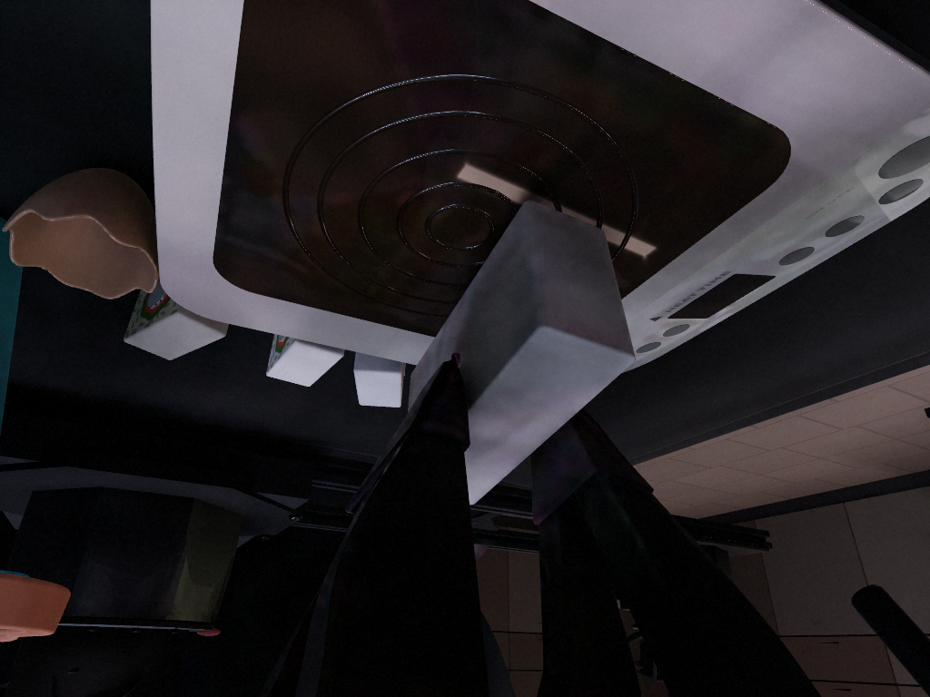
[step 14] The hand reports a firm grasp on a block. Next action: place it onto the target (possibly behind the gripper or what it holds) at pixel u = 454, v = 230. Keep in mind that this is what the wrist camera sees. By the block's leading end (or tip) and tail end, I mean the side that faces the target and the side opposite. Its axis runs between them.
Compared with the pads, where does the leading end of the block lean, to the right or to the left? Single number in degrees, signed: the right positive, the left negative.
0
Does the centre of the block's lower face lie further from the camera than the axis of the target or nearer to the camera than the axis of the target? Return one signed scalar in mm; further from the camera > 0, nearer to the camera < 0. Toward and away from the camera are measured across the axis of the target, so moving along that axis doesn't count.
11
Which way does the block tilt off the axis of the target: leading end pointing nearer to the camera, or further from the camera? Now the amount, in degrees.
12 degrees further
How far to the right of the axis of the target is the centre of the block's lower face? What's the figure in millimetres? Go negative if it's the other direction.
11
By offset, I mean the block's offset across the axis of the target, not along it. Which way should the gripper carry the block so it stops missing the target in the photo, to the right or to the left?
It should carry it to the left.
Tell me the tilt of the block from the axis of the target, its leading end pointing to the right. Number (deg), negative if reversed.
-1
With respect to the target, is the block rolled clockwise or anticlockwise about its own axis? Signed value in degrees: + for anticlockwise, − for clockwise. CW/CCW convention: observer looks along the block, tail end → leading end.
0
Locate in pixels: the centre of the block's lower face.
(494, 313)
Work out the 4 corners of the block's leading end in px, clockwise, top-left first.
(526, 196), (607, 230), (472, 393), (409, 375)
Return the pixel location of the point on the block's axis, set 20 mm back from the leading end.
(497, 374)
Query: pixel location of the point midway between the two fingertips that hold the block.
(498, 377)
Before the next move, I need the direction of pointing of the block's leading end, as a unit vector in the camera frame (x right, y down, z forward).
[0.00, -0.77, 0.64]
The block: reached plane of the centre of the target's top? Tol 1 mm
no
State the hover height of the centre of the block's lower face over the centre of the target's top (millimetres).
18
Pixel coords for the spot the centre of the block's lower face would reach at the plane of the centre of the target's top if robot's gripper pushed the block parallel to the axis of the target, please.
(494, 257)
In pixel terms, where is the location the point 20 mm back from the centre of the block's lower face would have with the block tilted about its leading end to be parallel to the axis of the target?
(494, 383)
